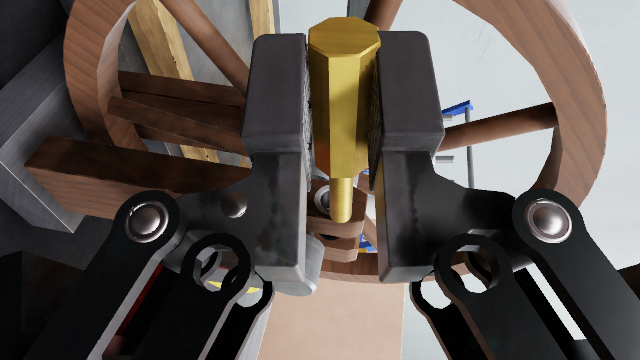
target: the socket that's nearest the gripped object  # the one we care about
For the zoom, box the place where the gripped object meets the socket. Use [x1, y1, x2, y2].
[290, 120, 450, 280]
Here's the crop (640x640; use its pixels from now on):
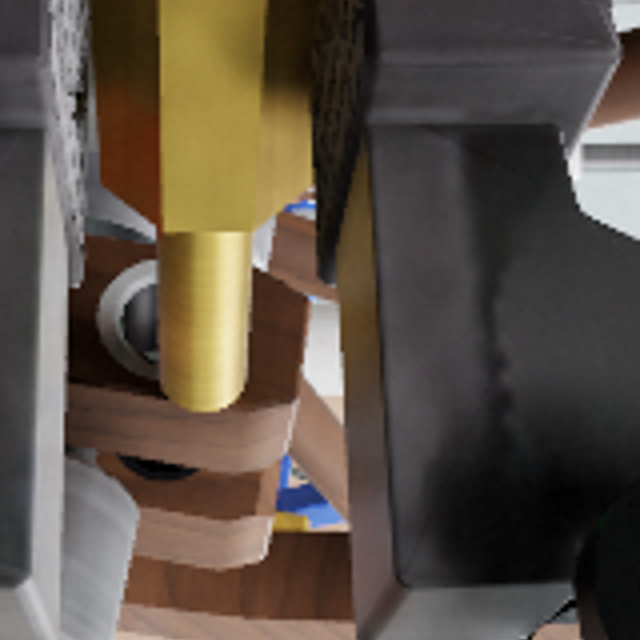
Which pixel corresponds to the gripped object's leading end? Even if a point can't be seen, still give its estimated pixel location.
(202,383)
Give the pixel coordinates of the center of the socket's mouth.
(172,319)
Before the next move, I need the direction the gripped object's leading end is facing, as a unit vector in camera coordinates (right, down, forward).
[0.03, 0.62, 0.78]
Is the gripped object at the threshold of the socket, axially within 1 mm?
Yes
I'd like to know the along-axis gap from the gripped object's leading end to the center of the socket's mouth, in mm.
0 mm
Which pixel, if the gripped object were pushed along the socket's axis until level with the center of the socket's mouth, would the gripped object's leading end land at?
(202,387)
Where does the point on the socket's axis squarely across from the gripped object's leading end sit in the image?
(172,315)
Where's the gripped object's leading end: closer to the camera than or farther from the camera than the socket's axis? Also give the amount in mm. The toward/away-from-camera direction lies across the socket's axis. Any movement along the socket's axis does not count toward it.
Closer, 5 mm
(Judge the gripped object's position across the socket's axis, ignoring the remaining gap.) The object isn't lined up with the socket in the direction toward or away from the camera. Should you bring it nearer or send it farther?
Farther
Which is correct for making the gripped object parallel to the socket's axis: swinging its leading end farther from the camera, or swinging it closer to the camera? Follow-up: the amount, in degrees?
Farther, 1 degree
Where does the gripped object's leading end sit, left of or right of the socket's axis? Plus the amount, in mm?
Right, 2 mm
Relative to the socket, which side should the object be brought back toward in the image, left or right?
Left
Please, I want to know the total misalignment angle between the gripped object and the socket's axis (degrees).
2 degrees
